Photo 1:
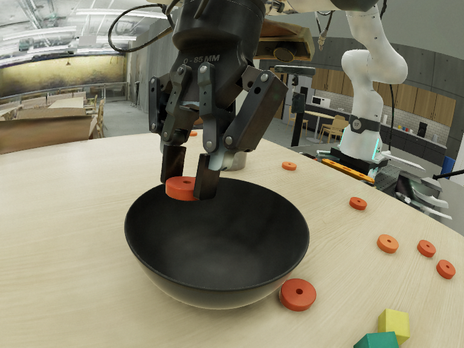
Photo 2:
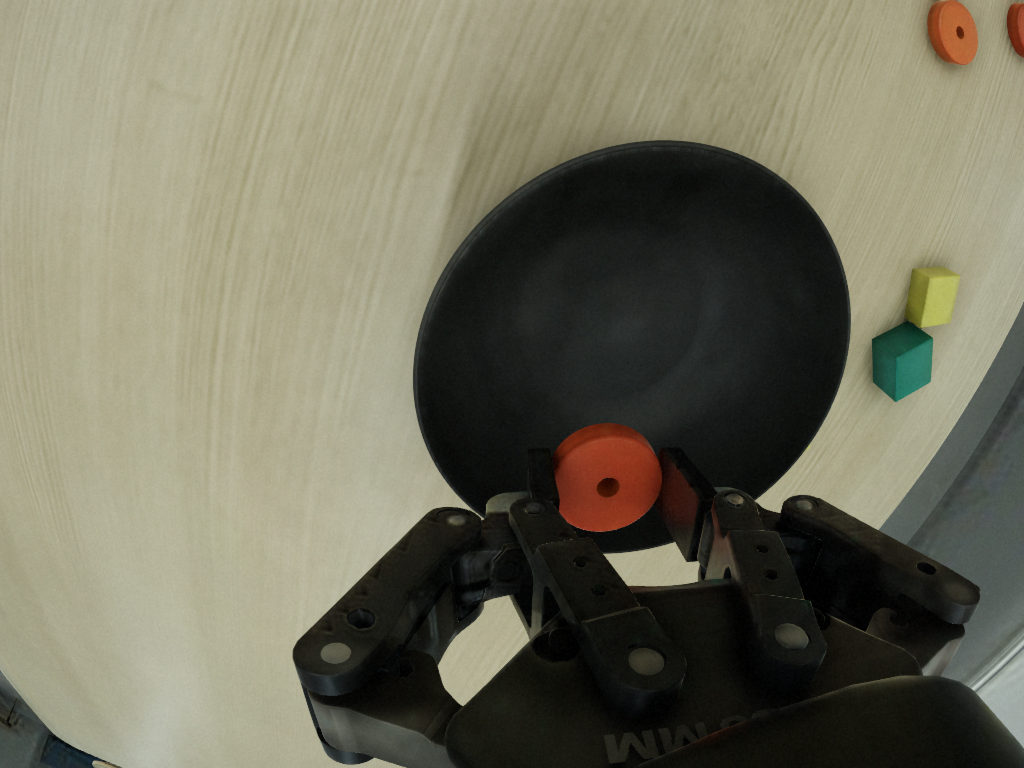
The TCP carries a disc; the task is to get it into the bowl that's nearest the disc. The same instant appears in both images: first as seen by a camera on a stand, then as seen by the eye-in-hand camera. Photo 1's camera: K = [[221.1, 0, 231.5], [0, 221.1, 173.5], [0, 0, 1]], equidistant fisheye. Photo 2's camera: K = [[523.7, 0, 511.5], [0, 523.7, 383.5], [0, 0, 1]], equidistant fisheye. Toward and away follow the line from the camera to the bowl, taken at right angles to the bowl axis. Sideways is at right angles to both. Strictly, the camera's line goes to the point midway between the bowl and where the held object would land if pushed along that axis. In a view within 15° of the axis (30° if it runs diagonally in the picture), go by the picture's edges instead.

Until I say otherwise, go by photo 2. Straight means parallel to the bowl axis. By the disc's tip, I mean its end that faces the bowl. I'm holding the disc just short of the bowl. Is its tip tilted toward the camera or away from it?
Away from the camera.

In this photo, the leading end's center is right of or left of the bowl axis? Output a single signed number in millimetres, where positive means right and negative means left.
-29

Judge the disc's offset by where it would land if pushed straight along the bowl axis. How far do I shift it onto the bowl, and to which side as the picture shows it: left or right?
29 mm to the right

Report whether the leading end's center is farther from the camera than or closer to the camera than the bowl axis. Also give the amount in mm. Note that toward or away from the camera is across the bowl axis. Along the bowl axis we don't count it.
Farther, 5 mm

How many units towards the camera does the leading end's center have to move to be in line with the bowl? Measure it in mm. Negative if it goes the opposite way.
5
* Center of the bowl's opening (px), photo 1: [218, 214]
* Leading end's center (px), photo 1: [186, 193]
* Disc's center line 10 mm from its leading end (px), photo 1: [186, 182]
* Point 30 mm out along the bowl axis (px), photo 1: [220, 185]
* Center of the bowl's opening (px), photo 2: [658, 389]
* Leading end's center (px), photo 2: [601, 470]
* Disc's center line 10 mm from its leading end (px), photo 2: [607, 487]
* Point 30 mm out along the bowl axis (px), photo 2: [687, 438]
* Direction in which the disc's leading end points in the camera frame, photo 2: [-0.02, -0.38, 0.93]
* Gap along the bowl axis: 20 mm
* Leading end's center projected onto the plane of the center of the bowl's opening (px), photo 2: [589, 436]
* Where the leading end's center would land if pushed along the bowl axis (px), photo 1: [186, 212]

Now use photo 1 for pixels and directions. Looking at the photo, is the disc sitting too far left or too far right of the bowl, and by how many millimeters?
Too far left, 30 mm
